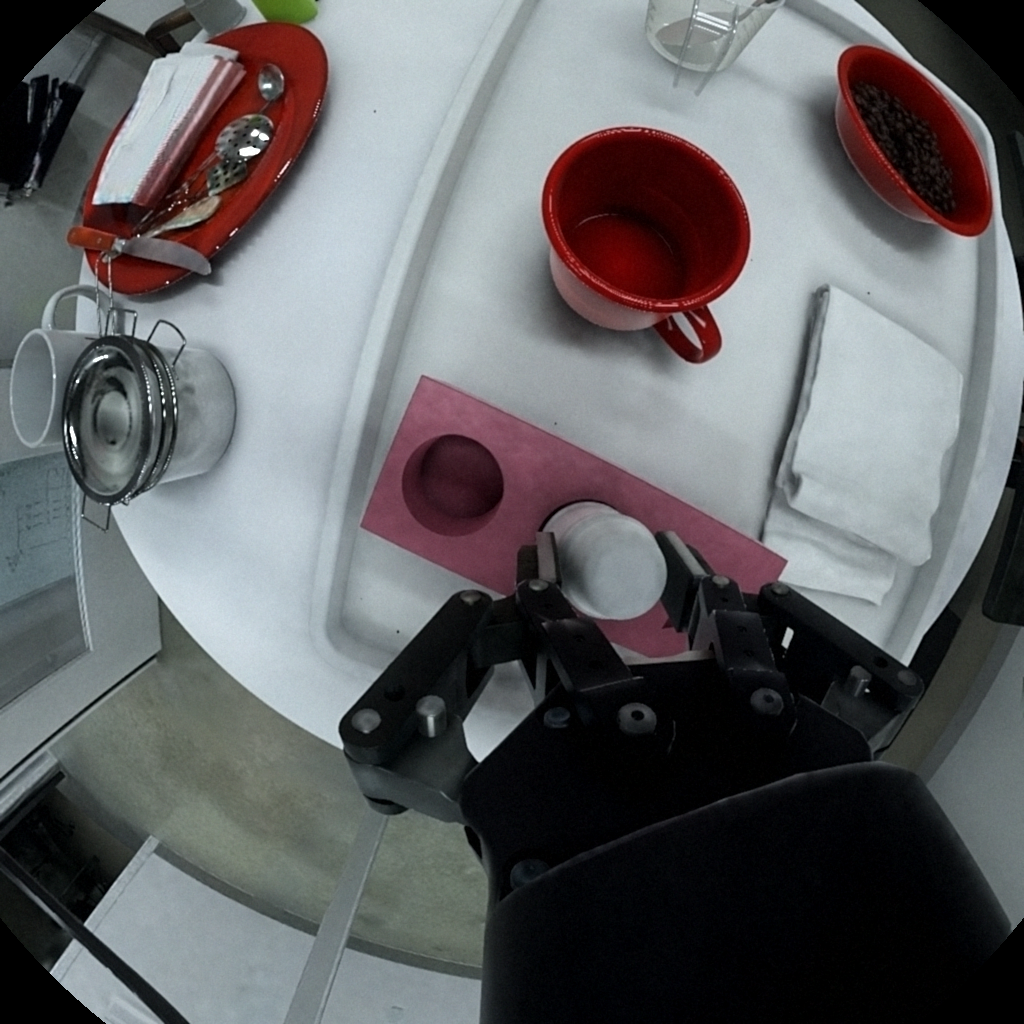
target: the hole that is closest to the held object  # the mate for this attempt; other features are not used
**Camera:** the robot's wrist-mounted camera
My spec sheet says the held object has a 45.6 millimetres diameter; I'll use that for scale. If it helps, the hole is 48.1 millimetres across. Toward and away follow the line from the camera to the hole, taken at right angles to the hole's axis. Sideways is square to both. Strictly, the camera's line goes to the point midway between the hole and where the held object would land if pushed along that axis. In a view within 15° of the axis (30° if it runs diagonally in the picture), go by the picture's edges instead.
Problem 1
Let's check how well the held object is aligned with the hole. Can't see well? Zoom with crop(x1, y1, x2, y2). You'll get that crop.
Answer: crop(460, 450, 710, 700)
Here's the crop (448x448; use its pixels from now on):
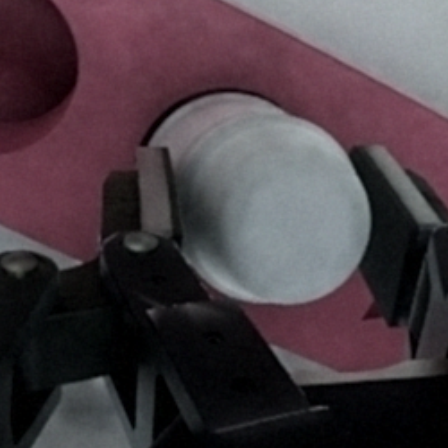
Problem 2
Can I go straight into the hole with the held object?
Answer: No. Tilt the held object's tail end 6° left and 10° away from the camera, pivoting on its leading end. Then push it straight in.
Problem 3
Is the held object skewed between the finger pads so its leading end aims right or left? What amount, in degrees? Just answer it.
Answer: 0°
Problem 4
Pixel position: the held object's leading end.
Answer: [228, 182]
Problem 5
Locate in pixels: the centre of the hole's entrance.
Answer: [224, 177]
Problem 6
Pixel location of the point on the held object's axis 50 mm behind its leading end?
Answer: [269, 210]
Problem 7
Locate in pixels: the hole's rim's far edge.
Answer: [252, 256]
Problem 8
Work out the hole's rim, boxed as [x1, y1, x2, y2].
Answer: [133, 88, 313, 261]
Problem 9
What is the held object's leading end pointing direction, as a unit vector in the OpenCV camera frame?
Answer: [0.00, -0.02, 1.00]
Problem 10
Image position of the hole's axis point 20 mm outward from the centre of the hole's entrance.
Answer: [233, 203]
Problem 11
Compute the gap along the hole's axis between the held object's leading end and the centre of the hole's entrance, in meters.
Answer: 0.0062 m
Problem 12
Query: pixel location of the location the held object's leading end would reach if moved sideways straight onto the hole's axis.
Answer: [226, 185]
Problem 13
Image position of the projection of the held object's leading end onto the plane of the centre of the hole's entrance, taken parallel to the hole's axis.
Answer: [225, 175]
